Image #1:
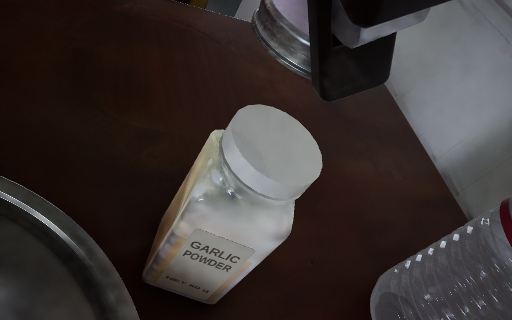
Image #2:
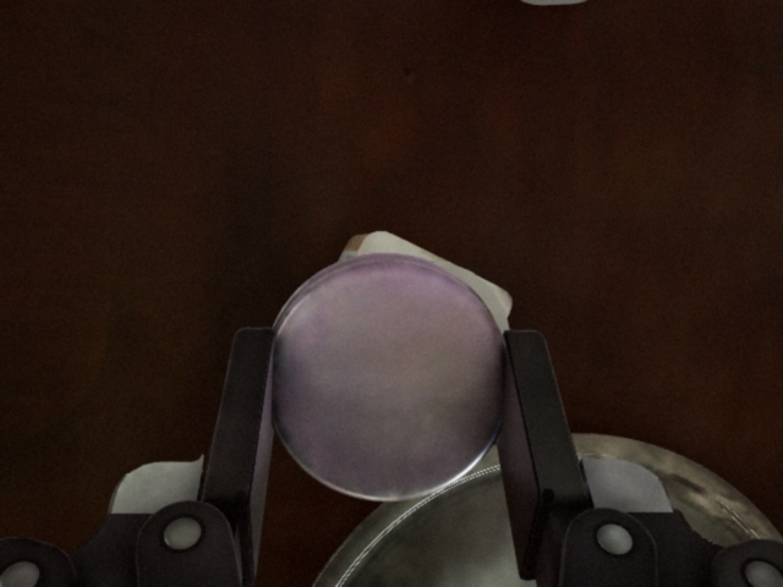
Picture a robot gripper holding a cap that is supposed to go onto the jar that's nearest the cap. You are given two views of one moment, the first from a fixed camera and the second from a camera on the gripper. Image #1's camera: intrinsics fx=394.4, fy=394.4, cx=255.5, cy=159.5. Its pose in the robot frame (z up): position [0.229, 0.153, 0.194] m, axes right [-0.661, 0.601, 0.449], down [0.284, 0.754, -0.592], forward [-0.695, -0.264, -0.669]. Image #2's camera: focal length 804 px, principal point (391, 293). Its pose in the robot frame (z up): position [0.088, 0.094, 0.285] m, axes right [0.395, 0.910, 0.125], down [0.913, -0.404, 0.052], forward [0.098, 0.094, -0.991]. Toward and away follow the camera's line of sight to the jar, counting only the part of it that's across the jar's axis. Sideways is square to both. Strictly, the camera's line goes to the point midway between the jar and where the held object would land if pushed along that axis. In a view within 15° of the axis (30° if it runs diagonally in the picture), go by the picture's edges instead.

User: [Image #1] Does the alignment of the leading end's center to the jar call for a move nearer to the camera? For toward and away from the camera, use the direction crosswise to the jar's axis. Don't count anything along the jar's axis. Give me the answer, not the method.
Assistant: Yes

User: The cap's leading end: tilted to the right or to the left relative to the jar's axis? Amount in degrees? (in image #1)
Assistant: Right, 6°

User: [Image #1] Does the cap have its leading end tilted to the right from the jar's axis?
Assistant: Yes

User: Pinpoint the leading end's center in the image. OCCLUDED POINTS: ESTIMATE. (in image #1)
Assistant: (313, 45)

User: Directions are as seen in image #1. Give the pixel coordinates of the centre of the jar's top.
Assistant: (278, 142)

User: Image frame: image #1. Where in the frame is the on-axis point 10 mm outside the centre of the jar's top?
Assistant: (292, 125)

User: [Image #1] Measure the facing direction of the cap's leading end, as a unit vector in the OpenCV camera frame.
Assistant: [-0.35, 0.64, 0.68]

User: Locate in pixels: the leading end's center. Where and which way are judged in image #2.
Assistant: (385, 371)

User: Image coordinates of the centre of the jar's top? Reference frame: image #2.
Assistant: (429, 344)

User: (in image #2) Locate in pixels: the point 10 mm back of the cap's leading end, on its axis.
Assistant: (389, 385)

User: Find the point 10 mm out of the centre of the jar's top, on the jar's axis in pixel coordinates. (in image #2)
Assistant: (436, 349)

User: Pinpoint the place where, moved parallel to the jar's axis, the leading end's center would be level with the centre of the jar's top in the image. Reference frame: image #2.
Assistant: (367, 349)

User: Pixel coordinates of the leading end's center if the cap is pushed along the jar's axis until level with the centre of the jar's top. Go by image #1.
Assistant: (265, 114)

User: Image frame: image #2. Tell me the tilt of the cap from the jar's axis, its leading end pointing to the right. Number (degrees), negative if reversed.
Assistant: 3

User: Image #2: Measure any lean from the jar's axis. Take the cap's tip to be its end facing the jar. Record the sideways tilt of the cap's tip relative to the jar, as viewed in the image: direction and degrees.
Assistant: Right, 3°
